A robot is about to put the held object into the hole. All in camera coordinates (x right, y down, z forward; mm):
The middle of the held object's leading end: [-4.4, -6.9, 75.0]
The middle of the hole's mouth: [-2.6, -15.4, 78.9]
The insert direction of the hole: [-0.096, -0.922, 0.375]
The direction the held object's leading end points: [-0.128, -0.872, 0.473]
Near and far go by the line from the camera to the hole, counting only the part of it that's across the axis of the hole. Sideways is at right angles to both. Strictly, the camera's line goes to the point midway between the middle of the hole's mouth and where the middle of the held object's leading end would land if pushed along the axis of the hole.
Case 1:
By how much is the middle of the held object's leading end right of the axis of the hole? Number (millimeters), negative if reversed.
-2.7
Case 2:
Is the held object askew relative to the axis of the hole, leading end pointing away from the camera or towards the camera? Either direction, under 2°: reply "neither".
Away
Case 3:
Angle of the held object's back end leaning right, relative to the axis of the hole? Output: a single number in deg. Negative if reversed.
2
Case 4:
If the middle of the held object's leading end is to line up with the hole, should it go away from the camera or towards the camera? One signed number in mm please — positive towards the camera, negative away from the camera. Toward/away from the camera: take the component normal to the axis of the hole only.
-0.4
